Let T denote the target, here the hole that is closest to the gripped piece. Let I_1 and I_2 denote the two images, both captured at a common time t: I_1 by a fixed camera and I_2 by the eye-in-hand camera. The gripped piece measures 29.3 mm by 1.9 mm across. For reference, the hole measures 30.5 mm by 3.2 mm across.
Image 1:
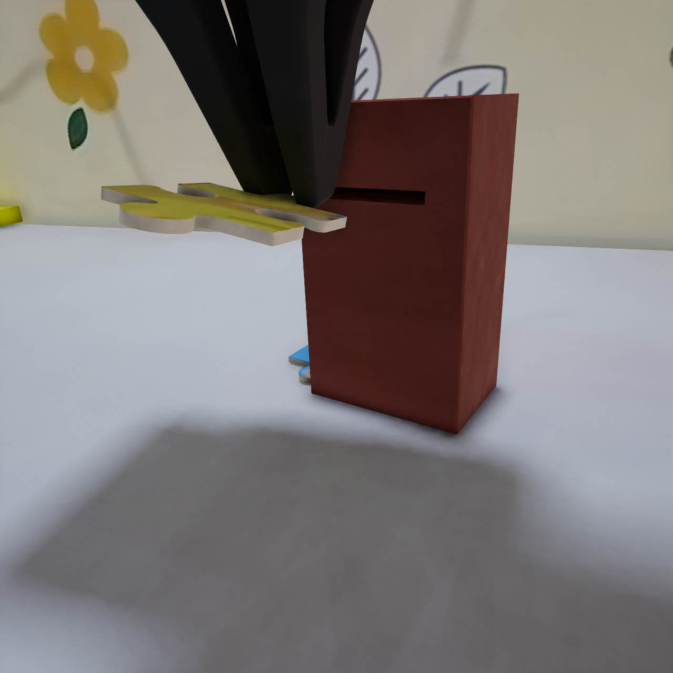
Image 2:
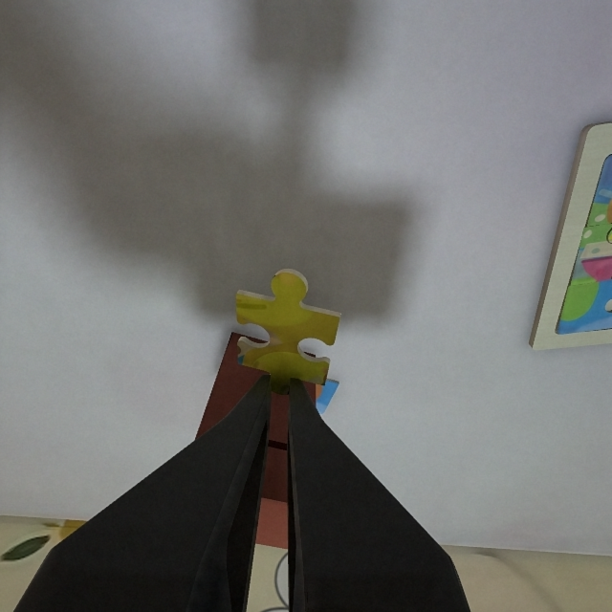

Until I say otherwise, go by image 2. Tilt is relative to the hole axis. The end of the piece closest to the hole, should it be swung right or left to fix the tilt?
It should be swung left.
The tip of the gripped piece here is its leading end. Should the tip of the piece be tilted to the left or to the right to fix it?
The tip should be tilted to the left.
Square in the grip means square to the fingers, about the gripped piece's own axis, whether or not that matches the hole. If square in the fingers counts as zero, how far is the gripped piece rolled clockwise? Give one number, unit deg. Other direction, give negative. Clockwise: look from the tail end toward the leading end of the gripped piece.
13
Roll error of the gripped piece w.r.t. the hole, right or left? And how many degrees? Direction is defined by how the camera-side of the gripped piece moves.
left, 10 deg
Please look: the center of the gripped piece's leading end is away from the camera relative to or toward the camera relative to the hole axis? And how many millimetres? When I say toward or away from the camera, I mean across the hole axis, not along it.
toward, 4.2 mm
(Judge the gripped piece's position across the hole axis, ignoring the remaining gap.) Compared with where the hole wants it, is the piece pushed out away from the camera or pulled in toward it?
Pulled in
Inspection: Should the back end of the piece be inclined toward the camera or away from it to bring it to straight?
The back end should be inclined 9° away from the camera.
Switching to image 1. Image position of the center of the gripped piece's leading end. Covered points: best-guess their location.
[298, 201]
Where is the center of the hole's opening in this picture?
[369, 195]
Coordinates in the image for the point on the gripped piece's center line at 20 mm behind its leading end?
[250, 207]
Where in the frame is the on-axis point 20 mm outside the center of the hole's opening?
[325, 208]
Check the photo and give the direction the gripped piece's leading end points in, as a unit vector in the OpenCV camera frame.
[0.35, -0.26, 0.90]
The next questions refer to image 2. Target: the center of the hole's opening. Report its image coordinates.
[263, 441]
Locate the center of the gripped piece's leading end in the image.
[279, 392]
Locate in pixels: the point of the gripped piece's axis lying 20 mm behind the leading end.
[283, 352]
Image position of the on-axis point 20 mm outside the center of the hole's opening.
[276, 410]
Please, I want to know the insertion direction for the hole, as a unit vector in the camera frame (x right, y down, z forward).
[-0.32, 0.80, 0.51]
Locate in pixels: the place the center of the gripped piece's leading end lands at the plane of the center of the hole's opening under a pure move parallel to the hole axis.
[256, 448]
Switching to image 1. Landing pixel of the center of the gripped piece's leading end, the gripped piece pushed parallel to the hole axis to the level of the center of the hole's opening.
[377, 180]
